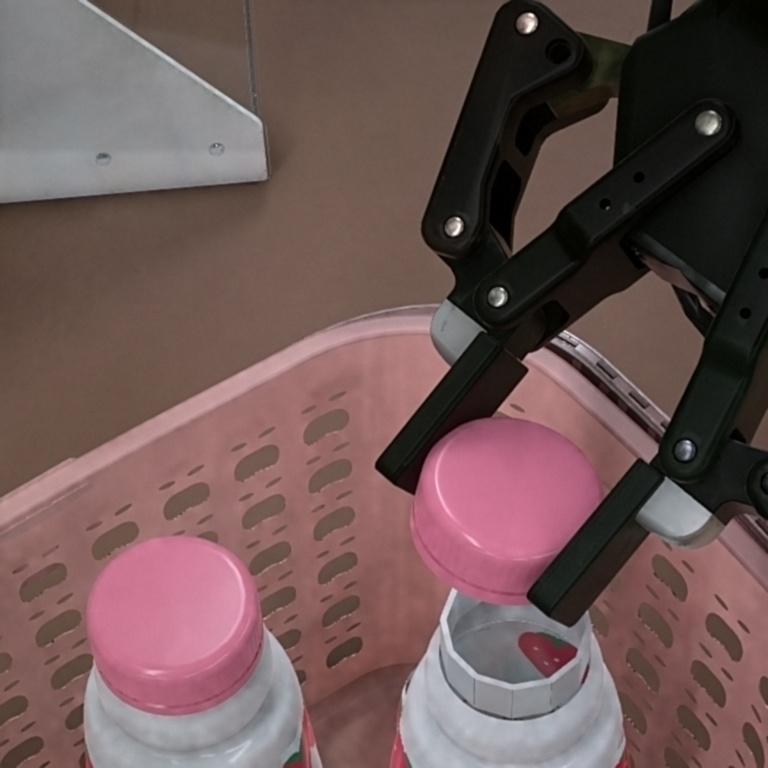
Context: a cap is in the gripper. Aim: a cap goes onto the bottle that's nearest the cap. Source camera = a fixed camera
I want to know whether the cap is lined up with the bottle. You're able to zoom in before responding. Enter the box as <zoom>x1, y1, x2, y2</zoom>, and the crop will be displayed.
<zoom>220, 270, 660, 710</zoom>
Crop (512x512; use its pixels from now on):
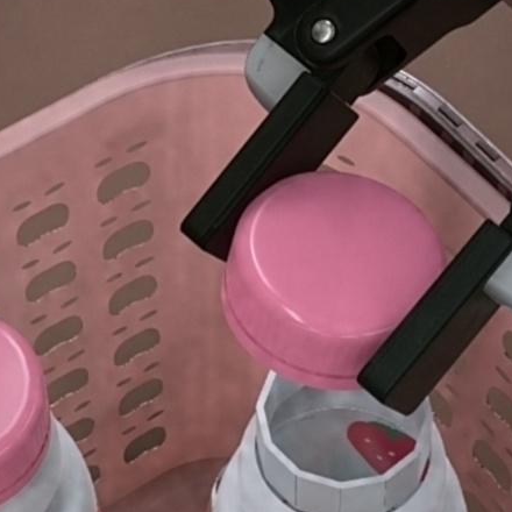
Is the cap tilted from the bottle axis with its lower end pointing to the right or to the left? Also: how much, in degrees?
left, 9 degrees
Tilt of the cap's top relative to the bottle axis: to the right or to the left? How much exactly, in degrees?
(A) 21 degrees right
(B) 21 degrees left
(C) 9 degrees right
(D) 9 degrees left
C
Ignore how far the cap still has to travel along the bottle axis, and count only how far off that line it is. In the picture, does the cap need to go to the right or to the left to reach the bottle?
It needs to go to the right.
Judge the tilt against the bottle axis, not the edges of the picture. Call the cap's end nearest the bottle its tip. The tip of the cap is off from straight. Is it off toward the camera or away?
toward
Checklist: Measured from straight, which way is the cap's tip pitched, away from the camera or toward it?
The tip is pitched 5° toward the camera.
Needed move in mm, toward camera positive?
4.4 mm
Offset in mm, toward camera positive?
-4.4 mm
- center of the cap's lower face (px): (327, 302)
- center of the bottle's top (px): (344, 410)
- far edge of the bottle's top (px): (347, 336)
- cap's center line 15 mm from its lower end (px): (342, 252)
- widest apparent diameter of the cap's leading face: 215 px
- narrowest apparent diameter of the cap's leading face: 166 px
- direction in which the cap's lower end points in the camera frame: [-0.14, 0.65, 0.74]
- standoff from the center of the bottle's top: 31.9 mm
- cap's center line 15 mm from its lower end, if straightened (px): (329, 257)
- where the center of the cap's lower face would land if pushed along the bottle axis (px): (324, 390)
